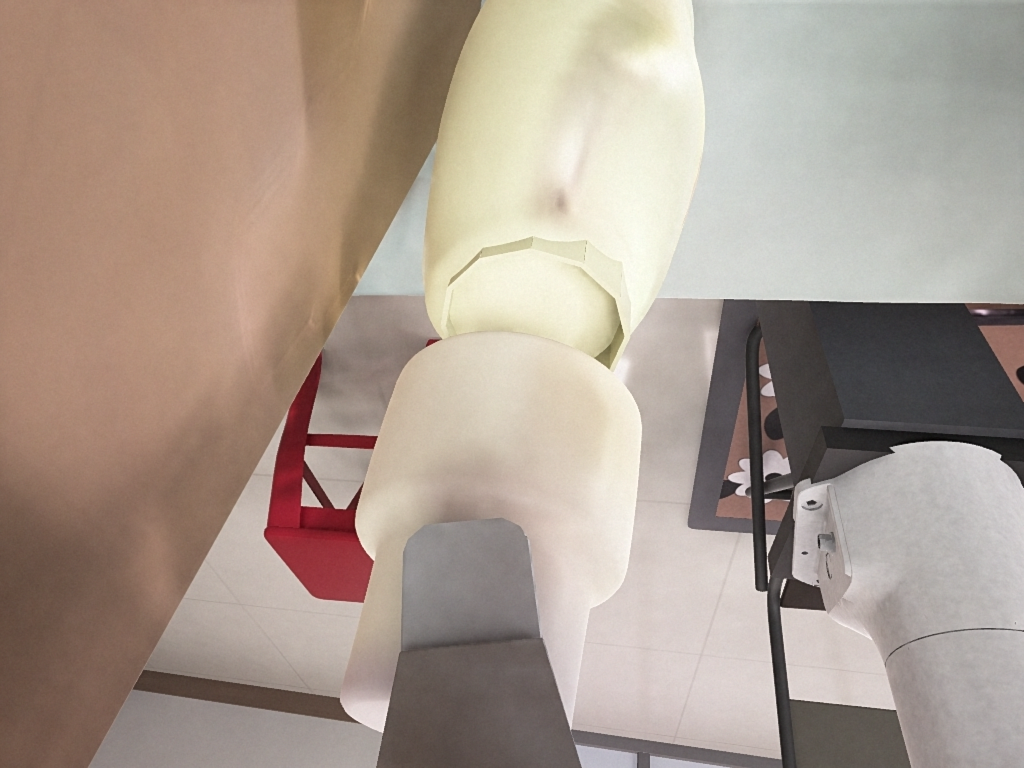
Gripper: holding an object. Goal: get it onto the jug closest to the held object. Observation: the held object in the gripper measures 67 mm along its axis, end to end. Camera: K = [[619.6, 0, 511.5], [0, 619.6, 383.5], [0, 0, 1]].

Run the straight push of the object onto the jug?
No. Tilt the object's rear end 5 degrees toward the viewer, pivoting on its leading end. Then push it straight on.
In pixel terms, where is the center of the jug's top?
(533, 331)
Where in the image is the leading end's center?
(516, 416)
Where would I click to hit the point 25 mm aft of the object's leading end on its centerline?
(497, 509)
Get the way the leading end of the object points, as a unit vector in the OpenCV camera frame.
[0.17, -0.75, 0.64]
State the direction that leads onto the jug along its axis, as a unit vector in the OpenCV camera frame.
[0.15, -0.69, 0.70]
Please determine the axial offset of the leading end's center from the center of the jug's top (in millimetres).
31.3 mm
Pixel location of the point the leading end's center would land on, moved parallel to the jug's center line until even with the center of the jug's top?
(533, 331)
